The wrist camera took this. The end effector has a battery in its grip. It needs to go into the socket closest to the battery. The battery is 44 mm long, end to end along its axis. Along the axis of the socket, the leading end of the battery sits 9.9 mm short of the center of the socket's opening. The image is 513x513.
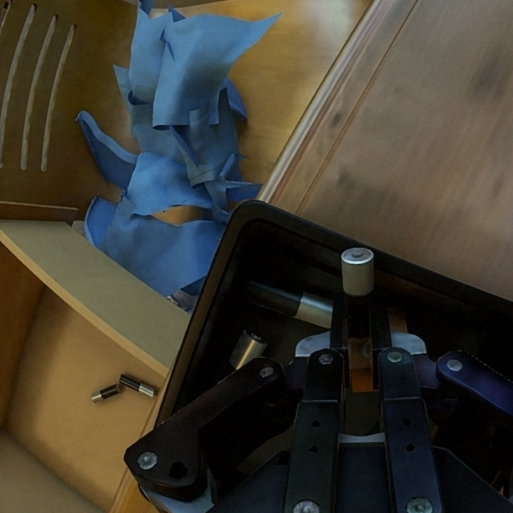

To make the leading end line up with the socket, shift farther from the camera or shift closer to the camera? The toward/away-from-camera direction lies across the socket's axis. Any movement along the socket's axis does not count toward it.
closer
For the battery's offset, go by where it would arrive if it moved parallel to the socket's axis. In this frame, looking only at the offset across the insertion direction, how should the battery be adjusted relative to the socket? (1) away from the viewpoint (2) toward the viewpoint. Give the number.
2
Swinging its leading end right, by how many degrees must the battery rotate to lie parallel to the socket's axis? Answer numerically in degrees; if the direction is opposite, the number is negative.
0
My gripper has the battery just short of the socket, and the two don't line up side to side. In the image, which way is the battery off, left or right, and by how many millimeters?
Left, 8.4 mm
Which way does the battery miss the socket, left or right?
left
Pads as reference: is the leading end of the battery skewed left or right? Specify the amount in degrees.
0°
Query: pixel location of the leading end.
[360, 331]
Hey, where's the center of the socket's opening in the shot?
[379, 348]
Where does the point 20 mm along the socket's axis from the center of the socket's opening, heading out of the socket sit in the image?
[380, 319]
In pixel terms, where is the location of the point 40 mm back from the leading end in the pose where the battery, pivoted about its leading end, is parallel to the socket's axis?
[357, 261]
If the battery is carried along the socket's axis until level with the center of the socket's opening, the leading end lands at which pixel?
[360, 345]
